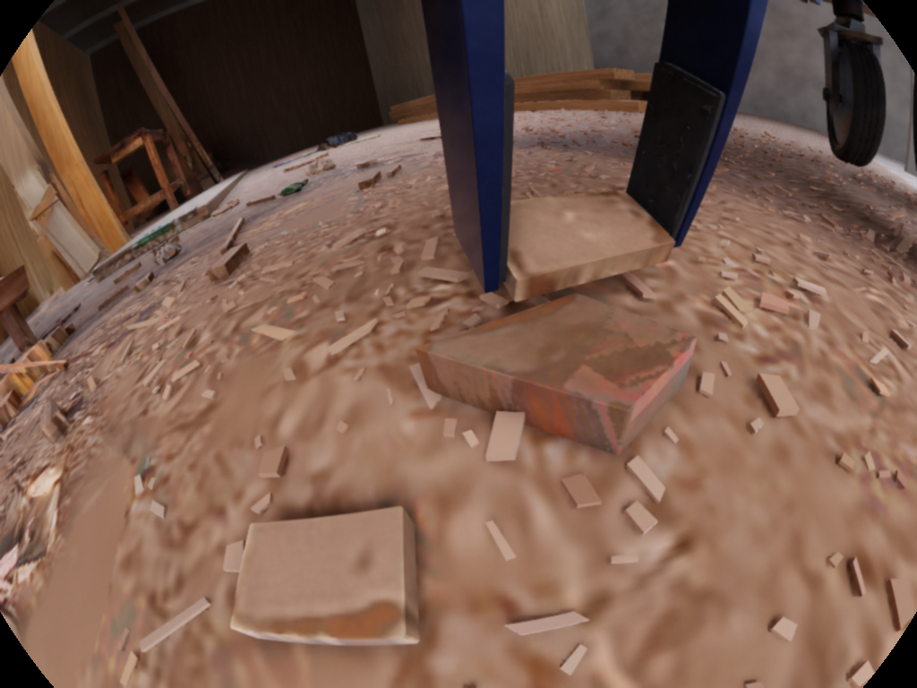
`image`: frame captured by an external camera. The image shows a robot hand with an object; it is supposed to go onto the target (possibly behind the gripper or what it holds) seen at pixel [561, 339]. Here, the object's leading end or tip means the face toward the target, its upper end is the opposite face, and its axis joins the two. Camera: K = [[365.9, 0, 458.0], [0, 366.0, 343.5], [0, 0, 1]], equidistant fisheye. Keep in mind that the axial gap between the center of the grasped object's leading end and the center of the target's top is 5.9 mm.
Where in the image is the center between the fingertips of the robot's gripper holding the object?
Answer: (575, 233)
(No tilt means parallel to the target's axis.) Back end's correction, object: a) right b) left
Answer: b
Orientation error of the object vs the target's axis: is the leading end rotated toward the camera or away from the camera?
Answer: Away
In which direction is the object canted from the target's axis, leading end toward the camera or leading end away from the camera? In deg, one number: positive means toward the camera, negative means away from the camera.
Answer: -15
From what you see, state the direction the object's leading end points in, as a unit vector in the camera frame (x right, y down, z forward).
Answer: [0.06, 0.58, 0.81]
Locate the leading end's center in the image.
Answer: (572, 241)
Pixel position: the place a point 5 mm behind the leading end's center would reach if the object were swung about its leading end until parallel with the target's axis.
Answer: (571, 226)
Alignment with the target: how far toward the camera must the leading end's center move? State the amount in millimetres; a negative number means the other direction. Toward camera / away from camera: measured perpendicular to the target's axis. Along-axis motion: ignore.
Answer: +41.0
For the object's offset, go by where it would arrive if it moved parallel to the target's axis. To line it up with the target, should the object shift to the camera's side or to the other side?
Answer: the camera's side
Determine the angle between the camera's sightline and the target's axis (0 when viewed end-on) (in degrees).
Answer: 52°
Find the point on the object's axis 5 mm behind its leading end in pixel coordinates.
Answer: (574, 229)
